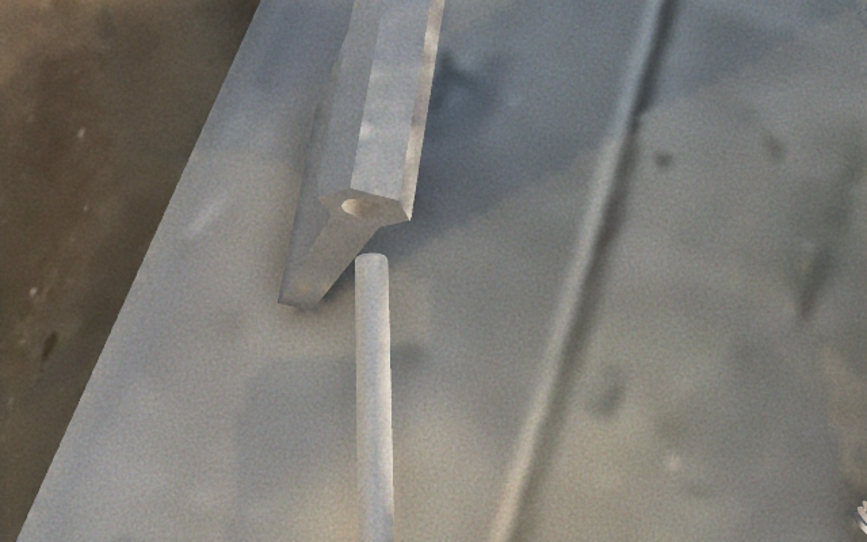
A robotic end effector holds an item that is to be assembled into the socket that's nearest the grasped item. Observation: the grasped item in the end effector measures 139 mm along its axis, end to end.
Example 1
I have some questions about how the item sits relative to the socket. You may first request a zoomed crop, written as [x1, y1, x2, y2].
[260, 70, 660, 470]
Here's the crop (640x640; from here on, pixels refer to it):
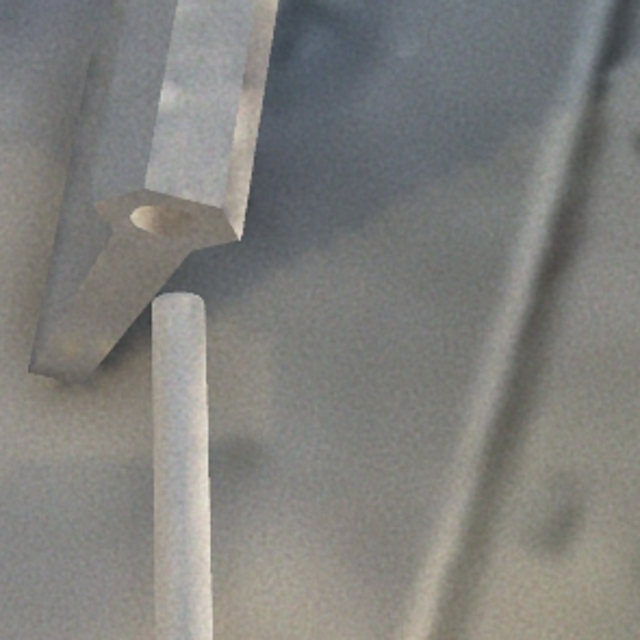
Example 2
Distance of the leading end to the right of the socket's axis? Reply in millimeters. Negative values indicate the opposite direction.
+2.1
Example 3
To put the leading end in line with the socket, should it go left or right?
Left
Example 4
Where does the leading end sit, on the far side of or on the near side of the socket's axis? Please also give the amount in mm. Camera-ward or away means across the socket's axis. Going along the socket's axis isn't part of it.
Near side, 2.5 mm
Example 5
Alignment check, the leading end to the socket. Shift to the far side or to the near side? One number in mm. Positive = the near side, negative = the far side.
-2.5
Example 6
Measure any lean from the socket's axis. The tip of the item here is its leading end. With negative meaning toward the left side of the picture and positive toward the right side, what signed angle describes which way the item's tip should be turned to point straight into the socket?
+10°
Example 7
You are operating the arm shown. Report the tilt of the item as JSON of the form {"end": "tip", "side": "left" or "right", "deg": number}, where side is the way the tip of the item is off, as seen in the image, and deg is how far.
{"end": "tip", "side": "left", "deg": 10}
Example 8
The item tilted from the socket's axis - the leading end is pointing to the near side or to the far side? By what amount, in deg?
Far side, 2 deg
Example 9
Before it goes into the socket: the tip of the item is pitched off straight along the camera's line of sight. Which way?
Away from the lens
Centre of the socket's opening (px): (166, 221)
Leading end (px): (178, 299)
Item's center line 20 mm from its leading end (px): (183, 536)
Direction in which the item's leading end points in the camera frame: [-0.04, -0.94, 0.34]
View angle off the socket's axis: 68 deg
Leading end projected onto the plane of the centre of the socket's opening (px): (192, 214)
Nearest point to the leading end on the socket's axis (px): (152, 304)
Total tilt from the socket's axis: 10 deg
